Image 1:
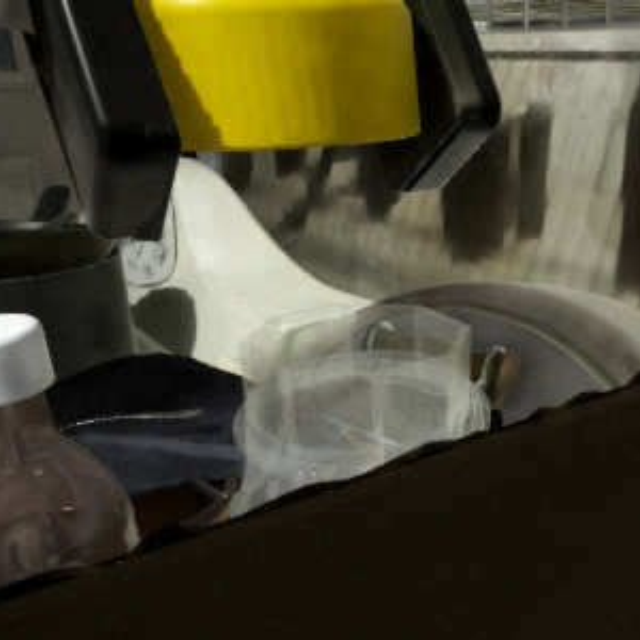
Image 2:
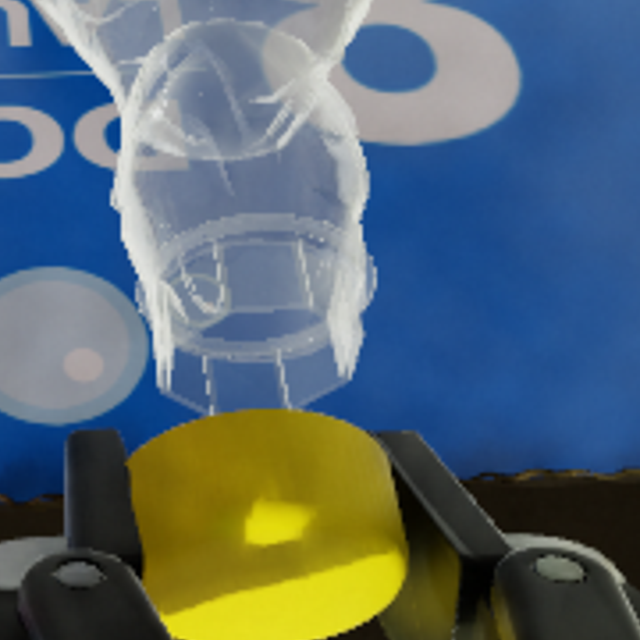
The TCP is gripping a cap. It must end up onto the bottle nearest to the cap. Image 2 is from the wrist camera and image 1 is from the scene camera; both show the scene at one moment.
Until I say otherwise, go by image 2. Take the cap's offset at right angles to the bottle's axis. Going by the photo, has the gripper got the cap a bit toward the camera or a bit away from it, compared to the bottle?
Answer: A bit toward the camera, 9 mm.
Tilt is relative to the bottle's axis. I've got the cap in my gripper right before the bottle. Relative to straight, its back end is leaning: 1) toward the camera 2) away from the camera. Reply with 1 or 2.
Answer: 1
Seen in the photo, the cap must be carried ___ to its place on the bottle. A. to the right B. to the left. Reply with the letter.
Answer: A
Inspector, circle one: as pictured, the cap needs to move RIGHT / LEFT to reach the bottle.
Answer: Right
